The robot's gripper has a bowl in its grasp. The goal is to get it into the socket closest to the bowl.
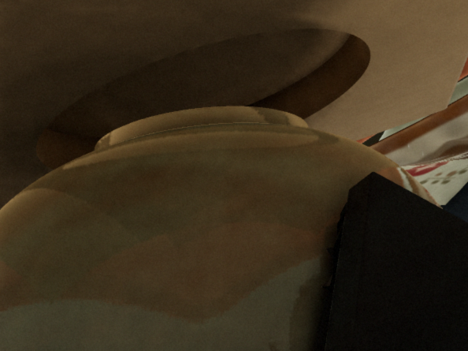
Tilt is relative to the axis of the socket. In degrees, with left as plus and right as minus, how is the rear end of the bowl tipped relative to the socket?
+11.2°

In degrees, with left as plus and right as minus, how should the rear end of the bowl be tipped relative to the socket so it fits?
-11.2°

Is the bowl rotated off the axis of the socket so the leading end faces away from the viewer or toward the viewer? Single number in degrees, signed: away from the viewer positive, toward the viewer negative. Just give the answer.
1.0

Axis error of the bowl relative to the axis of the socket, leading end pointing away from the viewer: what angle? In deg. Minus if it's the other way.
1.0

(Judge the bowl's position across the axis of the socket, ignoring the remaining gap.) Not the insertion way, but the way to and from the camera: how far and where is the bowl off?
1.9 mm too close to the camera

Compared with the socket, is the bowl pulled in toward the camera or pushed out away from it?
Pulled in
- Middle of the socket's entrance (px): (214, 109)
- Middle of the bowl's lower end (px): (204, 140)
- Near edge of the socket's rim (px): (197, 47)
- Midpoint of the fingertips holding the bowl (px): (390, 247)
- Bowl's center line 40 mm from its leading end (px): (221, 328)
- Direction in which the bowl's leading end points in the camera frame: [-0.17, -0.92, 0.36]
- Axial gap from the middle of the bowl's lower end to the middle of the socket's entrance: 7.0 mm
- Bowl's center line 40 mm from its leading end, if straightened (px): (259, 317)
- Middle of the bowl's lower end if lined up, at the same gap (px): (223, 137)
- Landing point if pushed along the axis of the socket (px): (195, 112)
